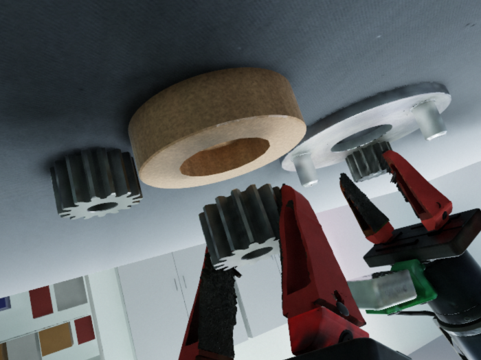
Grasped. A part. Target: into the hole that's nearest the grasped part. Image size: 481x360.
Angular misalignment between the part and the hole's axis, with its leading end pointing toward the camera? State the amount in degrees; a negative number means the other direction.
-12
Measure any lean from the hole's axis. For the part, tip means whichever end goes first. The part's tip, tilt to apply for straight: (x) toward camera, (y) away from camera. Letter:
x
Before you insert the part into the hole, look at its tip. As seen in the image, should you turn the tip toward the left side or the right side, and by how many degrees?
The right side, 2 degrees
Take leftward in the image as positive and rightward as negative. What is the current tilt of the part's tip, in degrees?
2°
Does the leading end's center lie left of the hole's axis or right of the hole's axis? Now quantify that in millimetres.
0 mm
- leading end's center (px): [240, 205]
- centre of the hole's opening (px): [225, 158]
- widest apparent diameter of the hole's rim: 94 px
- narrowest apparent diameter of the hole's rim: 29 px
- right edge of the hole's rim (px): [270, 145]
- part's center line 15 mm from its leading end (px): [250, 233]
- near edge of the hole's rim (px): [220, 143]
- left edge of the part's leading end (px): [199, 219]
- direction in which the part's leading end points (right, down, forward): [-0.31, -0.86, 0.41]
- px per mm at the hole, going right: 2.0
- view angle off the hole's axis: 72°
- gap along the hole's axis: 25 mm
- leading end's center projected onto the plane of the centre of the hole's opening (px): [225, 158]
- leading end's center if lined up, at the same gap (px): [239, 205]
